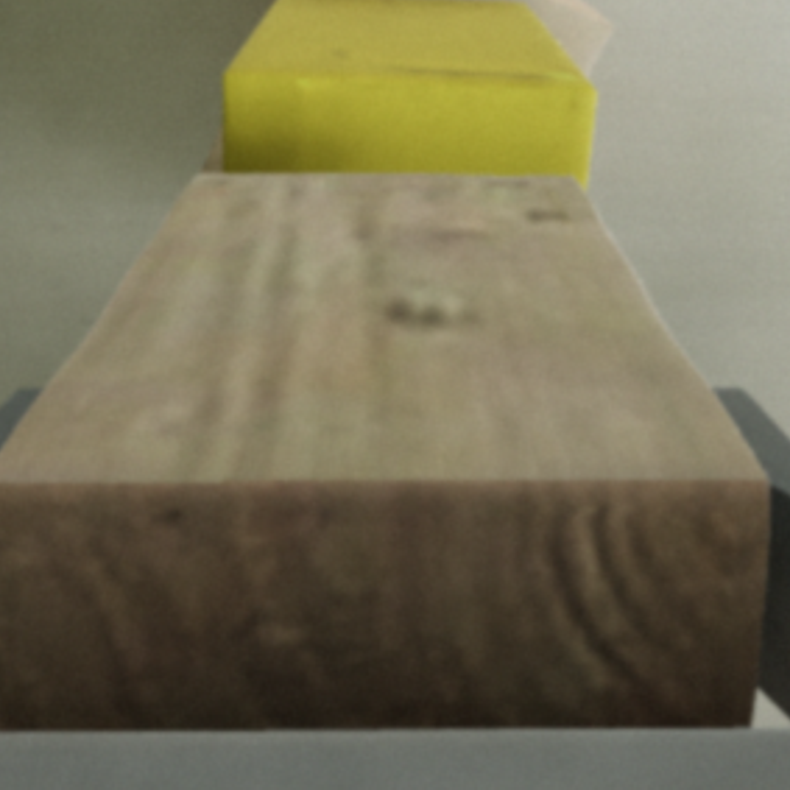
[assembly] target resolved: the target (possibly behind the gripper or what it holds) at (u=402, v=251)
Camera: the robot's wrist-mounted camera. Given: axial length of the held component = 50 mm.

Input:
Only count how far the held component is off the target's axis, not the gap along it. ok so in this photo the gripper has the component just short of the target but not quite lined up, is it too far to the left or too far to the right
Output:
too far to the left
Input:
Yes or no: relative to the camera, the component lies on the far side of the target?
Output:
Yes
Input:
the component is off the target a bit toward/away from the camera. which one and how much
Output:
away, 0.9 mm
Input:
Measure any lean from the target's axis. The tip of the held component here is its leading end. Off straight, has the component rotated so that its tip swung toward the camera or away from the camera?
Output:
Away from the camera
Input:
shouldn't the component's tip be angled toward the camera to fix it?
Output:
yes
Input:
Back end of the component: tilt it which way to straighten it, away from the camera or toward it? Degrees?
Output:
Away from the camera, 4°
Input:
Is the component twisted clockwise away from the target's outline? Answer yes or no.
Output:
No
